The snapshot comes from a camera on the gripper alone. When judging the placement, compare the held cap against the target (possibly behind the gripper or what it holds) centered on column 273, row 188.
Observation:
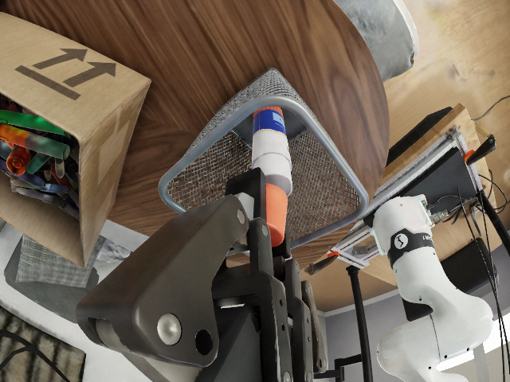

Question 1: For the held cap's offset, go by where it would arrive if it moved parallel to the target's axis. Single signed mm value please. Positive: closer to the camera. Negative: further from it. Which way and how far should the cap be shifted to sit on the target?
2.6
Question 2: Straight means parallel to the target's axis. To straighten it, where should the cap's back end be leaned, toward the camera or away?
It should be leaned toward the camera.
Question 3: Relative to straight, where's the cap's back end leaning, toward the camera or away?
It's leaning away from the camera.
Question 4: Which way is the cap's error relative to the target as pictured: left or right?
Left
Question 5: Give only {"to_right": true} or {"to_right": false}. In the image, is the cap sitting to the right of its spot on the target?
{"to_right": false}
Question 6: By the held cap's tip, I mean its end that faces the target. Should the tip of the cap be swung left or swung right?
It should be swung left.
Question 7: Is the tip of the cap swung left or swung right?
It's swung right.
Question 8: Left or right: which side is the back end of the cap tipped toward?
Left
